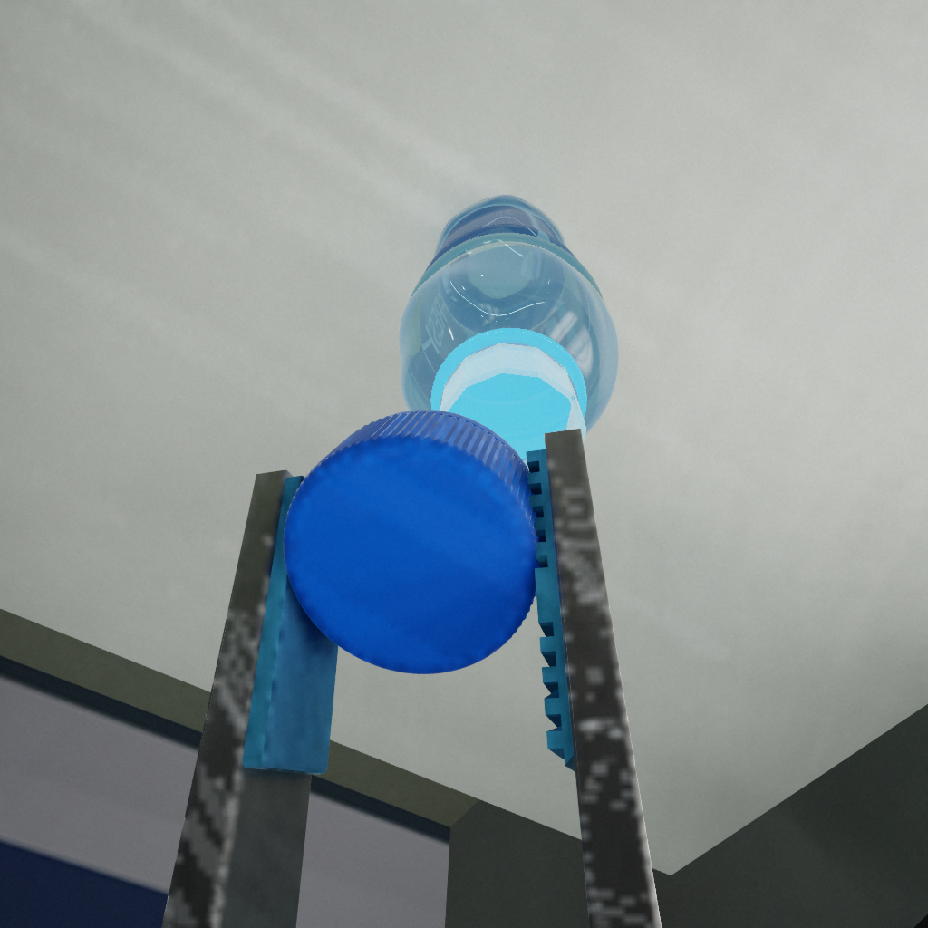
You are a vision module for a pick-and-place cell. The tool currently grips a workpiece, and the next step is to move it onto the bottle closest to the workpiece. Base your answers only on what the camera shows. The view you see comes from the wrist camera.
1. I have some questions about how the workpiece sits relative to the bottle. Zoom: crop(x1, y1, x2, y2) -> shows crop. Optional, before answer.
crop(170, 170, 700, 700)
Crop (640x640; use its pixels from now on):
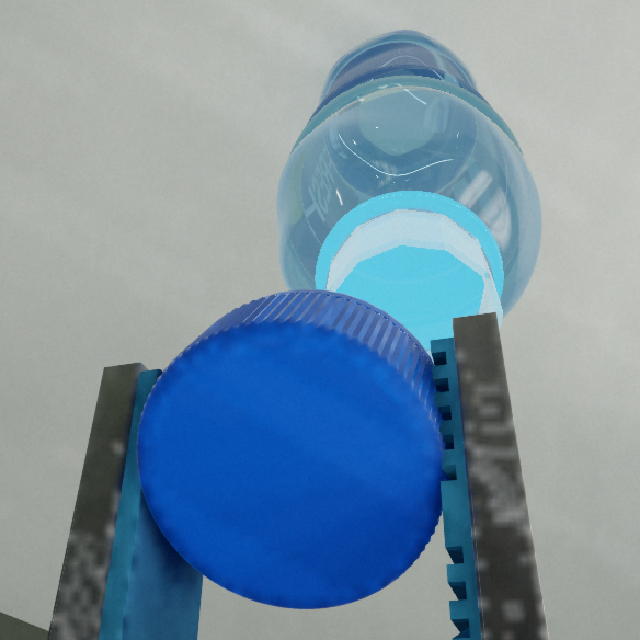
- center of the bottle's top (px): (411, 324)
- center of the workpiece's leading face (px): (316, 417)
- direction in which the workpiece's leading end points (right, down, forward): [0.16, -0.31, 0.94]
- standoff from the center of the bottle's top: 36.4 mm
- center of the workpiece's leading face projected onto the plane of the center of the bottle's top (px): (332, 313)

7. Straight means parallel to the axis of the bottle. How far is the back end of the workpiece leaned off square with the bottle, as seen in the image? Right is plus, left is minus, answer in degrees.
-7°

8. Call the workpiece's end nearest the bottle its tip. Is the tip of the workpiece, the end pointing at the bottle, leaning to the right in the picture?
Yes

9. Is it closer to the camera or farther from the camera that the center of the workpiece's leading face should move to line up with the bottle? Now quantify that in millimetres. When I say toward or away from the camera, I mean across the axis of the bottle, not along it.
farther, 1.7 mm

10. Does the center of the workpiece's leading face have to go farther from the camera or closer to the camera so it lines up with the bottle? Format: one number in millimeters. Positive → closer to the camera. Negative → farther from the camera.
-1.7

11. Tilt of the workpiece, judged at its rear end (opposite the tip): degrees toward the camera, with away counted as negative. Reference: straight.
11°

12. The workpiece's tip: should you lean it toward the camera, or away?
toward
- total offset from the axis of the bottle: 15.7 mm
